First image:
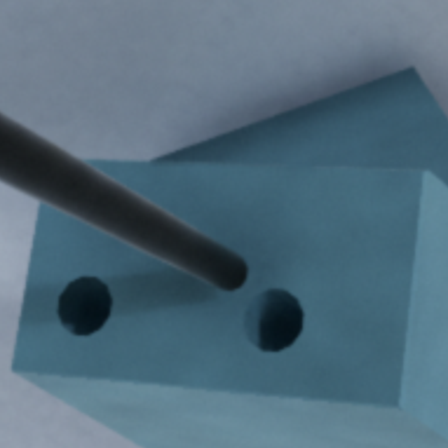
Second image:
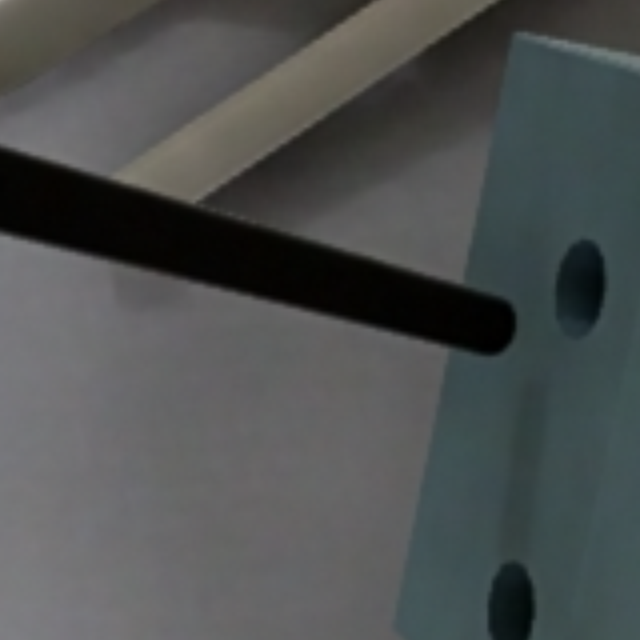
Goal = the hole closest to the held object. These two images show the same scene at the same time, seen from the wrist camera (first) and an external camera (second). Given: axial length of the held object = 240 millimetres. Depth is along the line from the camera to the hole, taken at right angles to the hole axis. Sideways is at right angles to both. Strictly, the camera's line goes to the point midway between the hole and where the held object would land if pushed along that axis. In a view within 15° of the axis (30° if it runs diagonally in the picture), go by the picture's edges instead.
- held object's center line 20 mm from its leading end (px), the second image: (270, 264)
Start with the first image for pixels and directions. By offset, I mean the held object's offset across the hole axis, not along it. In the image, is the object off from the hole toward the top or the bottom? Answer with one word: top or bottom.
top
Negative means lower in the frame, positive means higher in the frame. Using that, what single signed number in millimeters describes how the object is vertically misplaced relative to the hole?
+1.7 mm
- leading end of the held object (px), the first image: (230, 272)
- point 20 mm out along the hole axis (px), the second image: (319, 255)
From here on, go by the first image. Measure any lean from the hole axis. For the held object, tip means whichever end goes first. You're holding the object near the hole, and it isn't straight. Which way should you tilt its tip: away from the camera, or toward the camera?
toward
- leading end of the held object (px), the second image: (503, 329)
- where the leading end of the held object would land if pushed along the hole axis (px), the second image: (540, 333)
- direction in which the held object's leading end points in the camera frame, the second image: [0.73, 0.18, 0.66]
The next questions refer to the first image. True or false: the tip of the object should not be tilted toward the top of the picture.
True
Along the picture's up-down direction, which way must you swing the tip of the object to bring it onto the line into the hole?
Downward
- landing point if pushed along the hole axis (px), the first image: (242, 280)
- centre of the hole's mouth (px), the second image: (579, 289)
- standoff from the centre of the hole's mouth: 3.1 mm
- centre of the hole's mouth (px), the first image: (273, 320)
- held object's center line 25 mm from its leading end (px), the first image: (157, 232)
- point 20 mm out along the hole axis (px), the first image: (193, 264)
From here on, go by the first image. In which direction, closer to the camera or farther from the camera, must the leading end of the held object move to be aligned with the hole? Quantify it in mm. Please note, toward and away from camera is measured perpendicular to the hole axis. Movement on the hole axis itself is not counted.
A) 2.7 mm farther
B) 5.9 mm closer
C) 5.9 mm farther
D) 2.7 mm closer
B
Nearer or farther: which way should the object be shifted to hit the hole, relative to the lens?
Nearer
